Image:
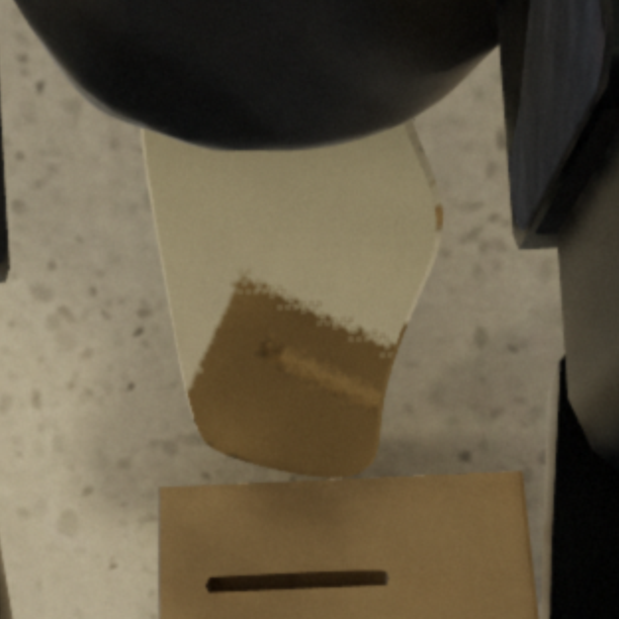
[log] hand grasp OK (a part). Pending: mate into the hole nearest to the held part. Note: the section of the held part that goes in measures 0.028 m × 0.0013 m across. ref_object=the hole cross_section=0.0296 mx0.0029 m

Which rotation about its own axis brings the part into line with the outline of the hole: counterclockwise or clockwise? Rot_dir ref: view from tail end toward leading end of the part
Counterclockwise
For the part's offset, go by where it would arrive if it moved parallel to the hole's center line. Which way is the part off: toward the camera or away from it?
Away from the camera, 17 mm.
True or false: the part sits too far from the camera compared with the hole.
True
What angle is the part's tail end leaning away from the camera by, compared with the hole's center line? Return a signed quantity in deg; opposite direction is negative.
-15
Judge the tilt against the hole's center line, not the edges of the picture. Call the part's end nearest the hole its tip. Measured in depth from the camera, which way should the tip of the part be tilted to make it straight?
Toward the camera
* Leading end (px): (286, 469)
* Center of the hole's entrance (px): (297, 580)
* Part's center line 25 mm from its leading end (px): (282, 432)
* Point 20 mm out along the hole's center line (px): (293, 526)
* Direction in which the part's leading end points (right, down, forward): [0.05, 0.20, 0.98]
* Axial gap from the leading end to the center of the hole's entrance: 6 mm
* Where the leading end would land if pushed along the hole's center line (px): (288, 486)
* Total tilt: 15°
